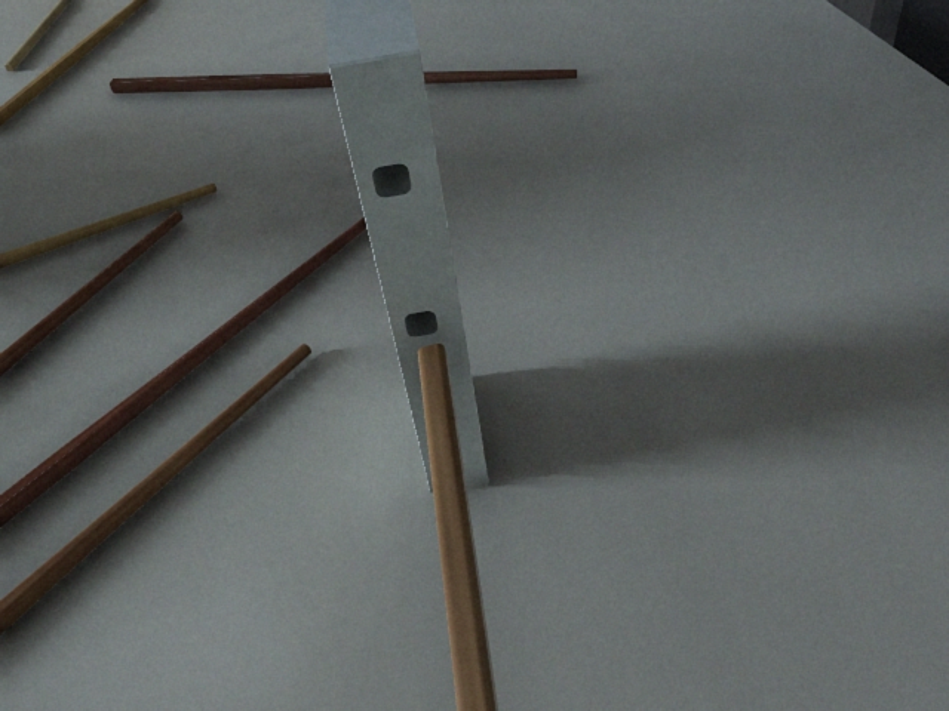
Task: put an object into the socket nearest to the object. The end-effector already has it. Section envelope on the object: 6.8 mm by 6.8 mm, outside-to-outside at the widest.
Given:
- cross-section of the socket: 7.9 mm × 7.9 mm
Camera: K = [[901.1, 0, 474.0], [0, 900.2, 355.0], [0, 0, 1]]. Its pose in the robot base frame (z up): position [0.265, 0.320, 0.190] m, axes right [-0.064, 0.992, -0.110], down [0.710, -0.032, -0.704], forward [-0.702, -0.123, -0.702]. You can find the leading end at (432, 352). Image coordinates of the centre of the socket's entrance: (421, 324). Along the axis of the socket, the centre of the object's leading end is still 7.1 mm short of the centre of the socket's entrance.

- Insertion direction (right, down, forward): [-0.13, -0.69, 0.71]
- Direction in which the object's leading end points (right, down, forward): [-0.12, -0.70, 0.71]
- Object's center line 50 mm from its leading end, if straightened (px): (456, 517)
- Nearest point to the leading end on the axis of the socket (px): (424, 343)
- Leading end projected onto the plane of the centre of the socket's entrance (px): (429, 333)
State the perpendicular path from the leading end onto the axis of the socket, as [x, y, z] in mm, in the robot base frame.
[0.3, -1.6, 3.6]
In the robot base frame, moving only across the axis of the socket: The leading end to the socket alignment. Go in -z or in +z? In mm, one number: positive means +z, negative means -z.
3.6
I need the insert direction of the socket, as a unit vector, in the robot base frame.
[-0.98, -0.20, 0.00]
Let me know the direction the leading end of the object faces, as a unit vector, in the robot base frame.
[-0.98, -0.19, 0.01]
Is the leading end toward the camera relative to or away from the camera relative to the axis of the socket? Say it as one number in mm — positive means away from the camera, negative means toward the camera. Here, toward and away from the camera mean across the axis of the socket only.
3.5
